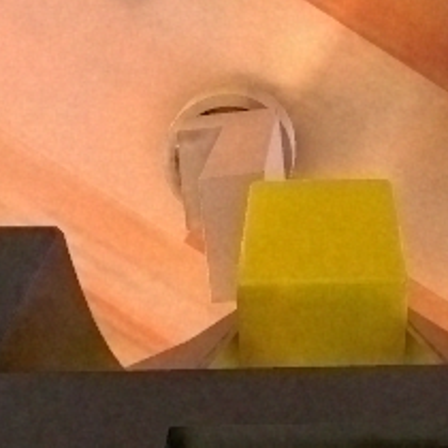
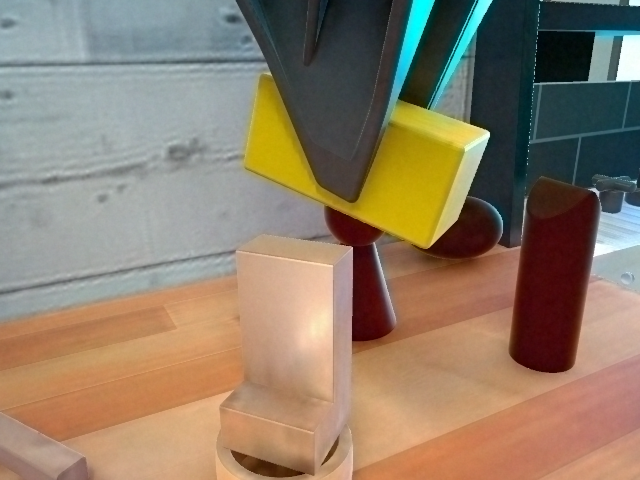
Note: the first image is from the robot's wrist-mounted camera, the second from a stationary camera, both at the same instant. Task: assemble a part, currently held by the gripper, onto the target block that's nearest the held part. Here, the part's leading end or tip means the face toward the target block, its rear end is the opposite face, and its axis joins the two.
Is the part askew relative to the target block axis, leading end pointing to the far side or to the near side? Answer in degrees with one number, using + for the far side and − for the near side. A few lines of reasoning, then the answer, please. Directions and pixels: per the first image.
Leading end at [321, 295]
10 mm back along its center line: [322, 334]
If it were straight, that would be at [322, 322]
The difference has a component of 13.2 px to the far side
At about 4.92 px/mm, that's 13.2 / 4.92 = 2.7 mm
Its rear end leans asin(2.7 / 10) = 16° that way, so its leading end points to the near side
Answer: -16
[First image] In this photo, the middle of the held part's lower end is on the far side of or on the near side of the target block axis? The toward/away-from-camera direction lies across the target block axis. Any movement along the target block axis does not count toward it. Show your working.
The first image: leading end at [321, 295], target block at [235, 237]
The second image: leading end at [350, 195], target block at [293, 248]
Let g be the gap along the axis, d the offset away from the first image's camera, and s the offset to the right in the first image
s ≈ 20.6 mm
In the first image it looks 7.1 mm out along the axis: 0.42 g + 0.9 d - 0.12 s = 7.1
In the second image it looks 15.2 mm out along the axis: 0.94 g - 0.22 d + 0.27 s = 15.2
Solving: g = 11.5 mm, d = 5.3 mm
Answer: far side
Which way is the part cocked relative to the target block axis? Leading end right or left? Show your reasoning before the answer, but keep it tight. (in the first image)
Leading end at [321, 295]
10 mm back along its center line: [322, 334]
If it were straight, that would be at [322, 322]
The difference has a component of 1.6 px right
At about 4.95 px/mm, that's 1.6 / 4.95 = 0.3 mm
Its rear end leans asin(0.3 / 10) = 2° that way, so its leading end points left
Answer: left
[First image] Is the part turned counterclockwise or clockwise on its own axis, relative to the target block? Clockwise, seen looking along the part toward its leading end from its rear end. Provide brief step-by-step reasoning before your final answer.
Across its leading end, its midline runs from [254, 297] to [388, 294]
Matched to the target block, that would run from [255, 303] to [388, 288]
So it's rolled about 6° clockwise
Answer: clockwise
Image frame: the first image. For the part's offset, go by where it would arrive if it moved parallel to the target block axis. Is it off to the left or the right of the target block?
right
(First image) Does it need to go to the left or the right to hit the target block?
left
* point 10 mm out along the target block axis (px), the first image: [230, 258]
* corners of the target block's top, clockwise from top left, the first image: [194, 178], [262, 170], [276, 296], [209, 305]
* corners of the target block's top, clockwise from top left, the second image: [233, 250], [259, 233], [353, 245], [333, 265]
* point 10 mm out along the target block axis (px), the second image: [292, 213]
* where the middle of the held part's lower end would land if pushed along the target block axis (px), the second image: [349, 232]
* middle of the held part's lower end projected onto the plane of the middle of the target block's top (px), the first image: [321, 269]
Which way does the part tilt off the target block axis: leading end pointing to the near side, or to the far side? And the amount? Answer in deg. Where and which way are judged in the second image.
far side, 8°
